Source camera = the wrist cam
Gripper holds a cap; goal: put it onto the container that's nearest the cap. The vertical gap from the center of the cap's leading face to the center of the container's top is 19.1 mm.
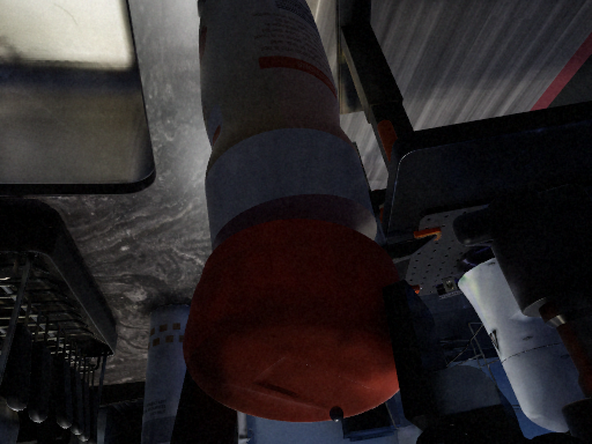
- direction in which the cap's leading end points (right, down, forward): [0.02, -0.66, 0.75]

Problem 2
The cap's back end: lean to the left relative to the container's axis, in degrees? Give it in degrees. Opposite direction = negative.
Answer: +8
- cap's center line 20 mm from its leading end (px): [298, 339]

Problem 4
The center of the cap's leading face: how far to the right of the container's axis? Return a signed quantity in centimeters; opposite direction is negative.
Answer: -0.1

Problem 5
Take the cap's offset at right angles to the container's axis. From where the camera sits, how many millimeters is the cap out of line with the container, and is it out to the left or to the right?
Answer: 1 mm, to the left
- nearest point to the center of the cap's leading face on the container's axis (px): [303, 291]

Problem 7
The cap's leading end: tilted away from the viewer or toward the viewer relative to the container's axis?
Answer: away

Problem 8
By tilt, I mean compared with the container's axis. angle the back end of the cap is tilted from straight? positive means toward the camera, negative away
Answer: +15°
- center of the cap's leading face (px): [299, 291]
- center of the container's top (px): [296, 247]
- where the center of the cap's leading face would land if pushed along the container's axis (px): [292, 247]
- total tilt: 17 deg
